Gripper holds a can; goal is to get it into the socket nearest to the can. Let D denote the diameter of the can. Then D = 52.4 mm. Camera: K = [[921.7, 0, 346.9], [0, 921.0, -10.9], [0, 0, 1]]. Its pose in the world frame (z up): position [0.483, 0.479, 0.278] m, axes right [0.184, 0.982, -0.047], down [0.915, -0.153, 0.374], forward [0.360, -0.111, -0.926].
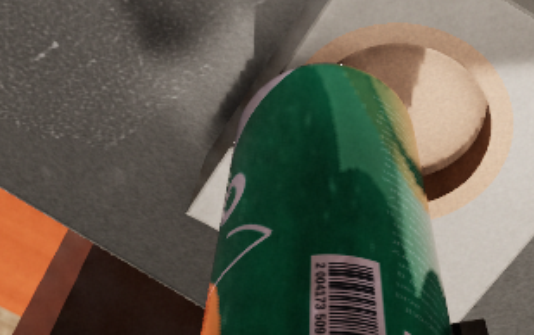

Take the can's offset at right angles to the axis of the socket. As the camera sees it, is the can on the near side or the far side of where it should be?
the far side
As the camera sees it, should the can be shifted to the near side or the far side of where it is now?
the near side
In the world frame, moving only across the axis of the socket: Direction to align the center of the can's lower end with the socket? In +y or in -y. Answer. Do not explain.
+y
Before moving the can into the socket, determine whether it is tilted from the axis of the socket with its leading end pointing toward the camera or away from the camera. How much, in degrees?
Away, 1°
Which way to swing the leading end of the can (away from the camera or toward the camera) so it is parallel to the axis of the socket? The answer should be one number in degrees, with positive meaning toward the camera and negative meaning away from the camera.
+1
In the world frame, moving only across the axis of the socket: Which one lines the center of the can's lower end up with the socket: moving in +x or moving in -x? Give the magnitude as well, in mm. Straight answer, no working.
+x, 3.9 mm
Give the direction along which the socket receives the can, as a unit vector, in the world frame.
[0.00, 0.00, -1.00]
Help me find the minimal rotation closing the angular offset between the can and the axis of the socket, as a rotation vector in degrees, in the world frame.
[4, 0, 0]
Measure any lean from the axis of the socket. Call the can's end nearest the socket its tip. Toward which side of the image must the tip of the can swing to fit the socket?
Right
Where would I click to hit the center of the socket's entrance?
[397, 127]
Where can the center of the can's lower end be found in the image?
[325, 131]
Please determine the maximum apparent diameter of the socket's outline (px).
187 px
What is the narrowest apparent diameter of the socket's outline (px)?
162 px
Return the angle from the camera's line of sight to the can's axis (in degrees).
29°
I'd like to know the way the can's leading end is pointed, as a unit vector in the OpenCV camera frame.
[-0.03, -0.35, 0.93]
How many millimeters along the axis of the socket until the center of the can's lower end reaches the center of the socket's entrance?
2.8 mm
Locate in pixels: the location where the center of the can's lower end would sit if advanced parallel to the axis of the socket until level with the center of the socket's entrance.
[326, 126]
